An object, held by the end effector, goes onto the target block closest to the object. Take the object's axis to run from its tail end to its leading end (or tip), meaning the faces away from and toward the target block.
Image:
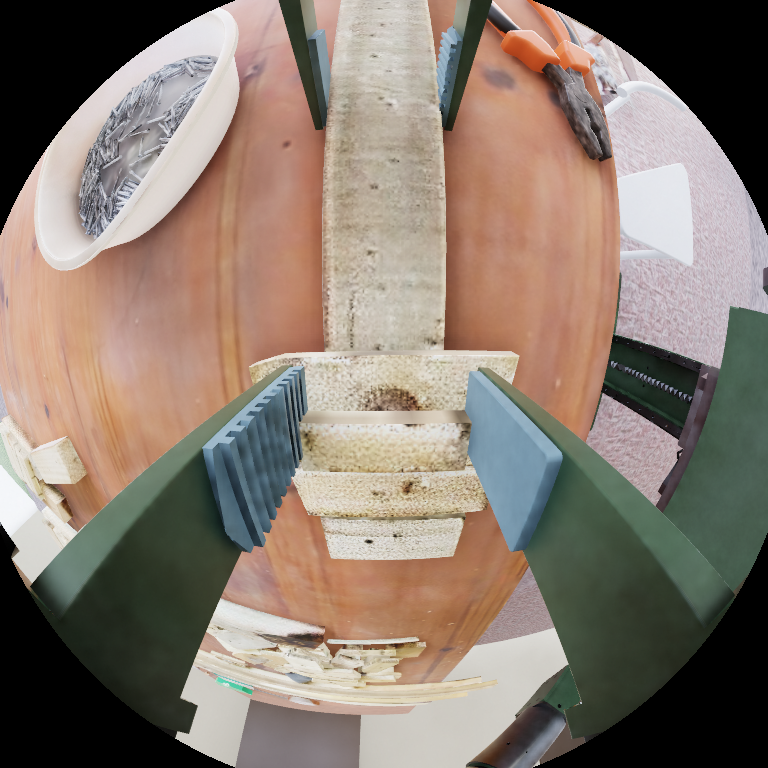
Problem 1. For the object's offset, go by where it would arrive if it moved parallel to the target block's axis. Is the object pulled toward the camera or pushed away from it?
pulled
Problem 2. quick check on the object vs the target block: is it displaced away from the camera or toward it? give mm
toward the camera, 5.0 mm
